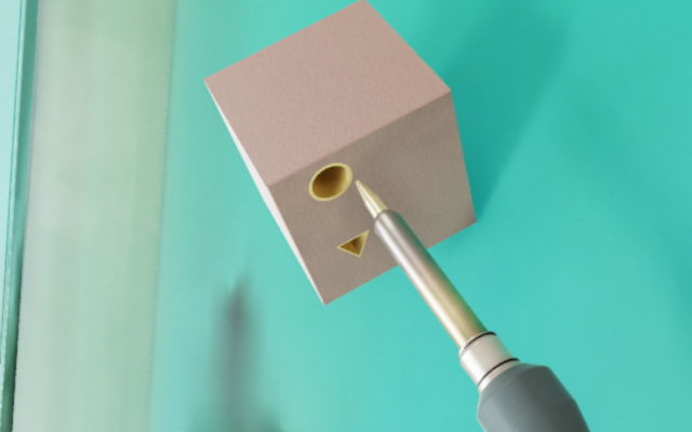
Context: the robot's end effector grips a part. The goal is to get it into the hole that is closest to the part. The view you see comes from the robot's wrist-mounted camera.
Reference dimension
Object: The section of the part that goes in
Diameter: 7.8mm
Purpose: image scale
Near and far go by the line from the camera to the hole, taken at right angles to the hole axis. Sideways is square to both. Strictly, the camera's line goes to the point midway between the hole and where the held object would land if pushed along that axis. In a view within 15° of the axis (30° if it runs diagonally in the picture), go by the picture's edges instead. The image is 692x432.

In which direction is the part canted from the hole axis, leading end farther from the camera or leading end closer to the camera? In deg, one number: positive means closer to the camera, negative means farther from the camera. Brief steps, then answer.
Leading end at x=356, y=180
50 mm back along its center line: x=461, y=323
If it were straight, that would be at x=451, y=314
The difference has a component of 14.8 px farther from the camera
At about 2.25 px/mm, that's 14.8 / 2.25 = 6.6 mm
Its tail end leans asin(6.6 / 50) = 8° that way, so its leading end points closer to the camera
Answer: 8

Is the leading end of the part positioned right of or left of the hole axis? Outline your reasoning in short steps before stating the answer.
Leading end at x=356, y=180, hole at x=330, y=182
Gap along the axis ≈ 3.4 mm
Pushed straight in, it lands at x=351, y=173
Its miss has a component of 22.2 px right
Scale that way ≈ 3.74 px/mm
Offset = 22.2 / 3.74 = 5.9 mm
Answer: Right

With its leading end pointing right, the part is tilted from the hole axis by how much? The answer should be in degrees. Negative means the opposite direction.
-1

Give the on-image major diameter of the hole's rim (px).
41

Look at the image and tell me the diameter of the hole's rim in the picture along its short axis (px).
28
